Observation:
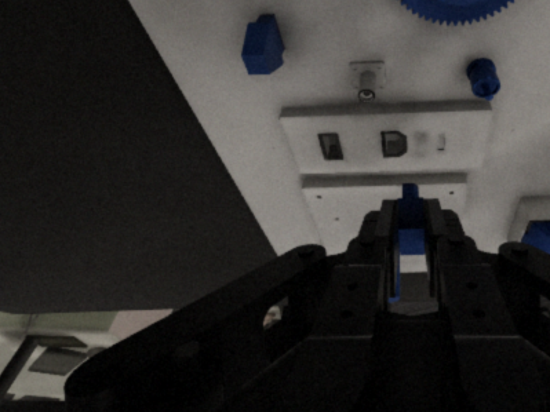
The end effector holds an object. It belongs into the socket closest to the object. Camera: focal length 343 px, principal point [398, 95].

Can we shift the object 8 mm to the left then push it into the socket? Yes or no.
No. Swing the object's tail end 4.3° away from the viewer, pivoting on its leading end. Then make that move, and push it straight in.

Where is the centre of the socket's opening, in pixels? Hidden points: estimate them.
[394, 144]

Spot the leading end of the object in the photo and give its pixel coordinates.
[410, 193]

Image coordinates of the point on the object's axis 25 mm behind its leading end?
[412, 239]

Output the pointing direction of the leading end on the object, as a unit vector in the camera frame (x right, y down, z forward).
[0.01, -0.59, 0.81]

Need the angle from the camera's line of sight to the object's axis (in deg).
52.4°

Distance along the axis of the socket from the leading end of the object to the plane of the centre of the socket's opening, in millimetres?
33 mm

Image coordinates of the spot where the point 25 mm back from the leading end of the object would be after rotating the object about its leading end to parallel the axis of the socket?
[413, 241]

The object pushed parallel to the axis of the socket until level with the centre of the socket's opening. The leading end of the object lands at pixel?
[408, 144]
